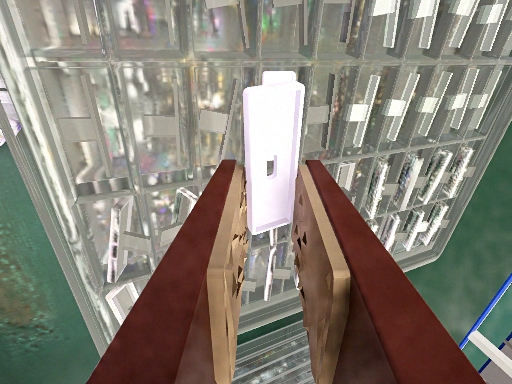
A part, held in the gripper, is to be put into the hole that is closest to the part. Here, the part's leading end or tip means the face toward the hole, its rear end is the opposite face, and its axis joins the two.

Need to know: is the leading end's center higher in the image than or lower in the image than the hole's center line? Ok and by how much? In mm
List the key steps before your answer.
Leading end at (268, 164), hole at (227, 126)
Gap along the axis ≈ 45.0 mm
Pushed straight in, it lands at (214, 111)
Its miss has a component of 16.0 px toward the top of the picture
Scale that way ≈ 2.71 px/mm
Offset = 16.0 / 2.71 = 5.9 mm
Answer: Higher, 5.9 mm
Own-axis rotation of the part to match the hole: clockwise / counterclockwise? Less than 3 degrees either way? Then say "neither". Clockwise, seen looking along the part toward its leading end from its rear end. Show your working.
Across its leading end, its midline runs from (244, 170) to (291, 158)
Matched to the hole, that would run from (244, 168) to (291, 160)
So it's rolled about 5° counterclockwise
Answer: Clockwise
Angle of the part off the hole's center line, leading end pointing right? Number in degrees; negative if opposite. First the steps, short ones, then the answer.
Leading end at (268, 164)
10 mm back along its center line: (290, 187)
If it were straight, that would be at (290, 184)
The difference has a component of 1.1 px right
At about 4.43 px/mm, that's 1.1 / 4.43 = 0.2 mm
Its rear end leans asin(0.2 / 10) = 1° that way, so its leading end points left
Answer: -1
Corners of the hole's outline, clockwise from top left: (195, 66), (256, 66), (251, 171), (202, 179)
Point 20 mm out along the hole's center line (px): (247, 145)
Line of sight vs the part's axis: 40 degrees
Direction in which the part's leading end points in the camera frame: [-0.42, -0.54, 0.73]
